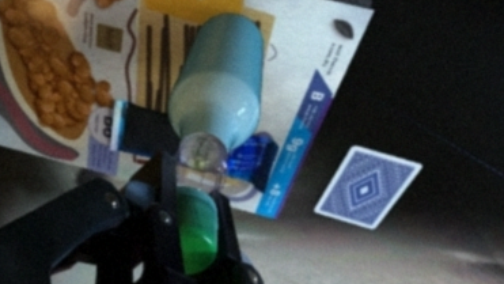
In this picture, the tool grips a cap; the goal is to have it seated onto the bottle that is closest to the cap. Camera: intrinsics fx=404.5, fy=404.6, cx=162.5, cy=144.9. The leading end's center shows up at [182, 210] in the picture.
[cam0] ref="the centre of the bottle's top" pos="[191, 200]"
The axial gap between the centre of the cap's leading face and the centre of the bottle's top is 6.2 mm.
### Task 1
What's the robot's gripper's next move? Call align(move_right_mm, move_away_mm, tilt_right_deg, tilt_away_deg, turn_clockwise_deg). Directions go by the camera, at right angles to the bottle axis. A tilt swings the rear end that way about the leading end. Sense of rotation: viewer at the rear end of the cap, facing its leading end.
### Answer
align(2.3, -0.1, -9, 1, 0)
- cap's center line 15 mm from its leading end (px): [181, 241]
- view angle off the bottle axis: 44 degrees
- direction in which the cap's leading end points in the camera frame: [0.08, -0.59, 0.80]
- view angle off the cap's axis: 45 degrees
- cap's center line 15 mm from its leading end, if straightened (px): [174, 240]
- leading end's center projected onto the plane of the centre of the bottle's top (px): [185, 199]
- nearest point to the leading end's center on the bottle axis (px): [188, 212]
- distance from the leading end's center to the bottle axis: 0.2 cm
